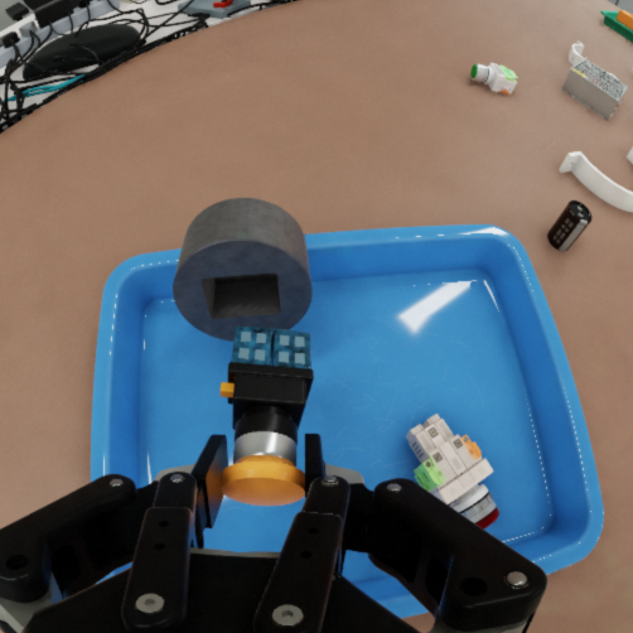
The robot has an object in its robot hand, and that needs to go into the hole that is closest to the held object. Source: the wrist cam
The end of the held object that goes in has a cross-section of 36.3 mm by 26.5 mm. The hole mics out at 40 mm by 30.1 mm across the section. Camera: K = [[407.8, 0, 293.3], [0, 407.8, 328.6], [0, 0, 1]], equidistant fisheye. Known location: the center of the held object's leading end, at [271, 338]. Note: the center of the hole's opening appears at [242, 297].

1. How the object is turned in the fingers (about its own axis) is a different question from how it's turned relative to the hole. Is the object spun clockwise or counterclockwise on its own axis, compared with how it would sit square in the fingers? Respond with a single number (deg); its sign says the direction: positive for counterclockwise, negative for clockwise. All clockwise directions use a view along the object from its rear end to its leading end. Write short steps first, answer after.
Across its leading end, its midline runs from [246, 336] to [295, 341]
Square in the fingers, that would run from [246, 339] to [296, 338]
So it's rolled about 9° clockwise
=> -9
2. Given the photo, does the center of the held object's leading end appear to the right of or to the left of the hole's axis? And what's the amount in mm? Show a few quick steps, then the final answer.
Leading end at [271, 338], hole at [242, 297]
Gap along the axis ≈ 29.9 mm
Pushed straight in, it lands at [270, 297]
Its miss has a component of 28.3 px right
Scale that way ≈ 1.85 px/mm
Offset = 28.3 / 1.85 = 15.3 mm
=> 15.3 mm right
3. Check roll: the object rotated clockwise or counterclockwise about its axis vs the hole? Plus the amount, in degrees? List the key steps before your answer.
Across its leading end, its midline runs from [246, 336] to [295, 341]
Matched to the hole, that would run from [246, 339] to [296, 338]
So it's rolled about 10° clockwise
=> 10 degrees clockwise
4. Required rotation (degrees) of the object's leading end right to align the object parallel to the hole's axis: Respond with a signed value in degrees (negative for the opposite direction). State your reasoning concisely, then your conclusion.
Leading end at [271, 338]
50 mm back along its center line: [266, 429]
If it were straight, that would be at [274, 429]
The difference has a component of 7.6 px left
At about 2.41 px/mm, that's 7.6 / 2.41 = 3.2 mm
Its rear end leans asin(3.2 / 50) = 4° that way, so its leading end points right
=> -4
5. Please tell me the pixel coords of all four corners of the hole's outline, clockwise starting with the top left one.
[200, 279], [277, 272], [280, 313], [211, 319]
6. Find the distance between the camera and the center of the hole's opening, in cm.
22.1 cm
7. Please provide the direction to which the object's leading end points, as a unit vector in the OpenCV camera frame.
[0.01, -0.74, 0.67]
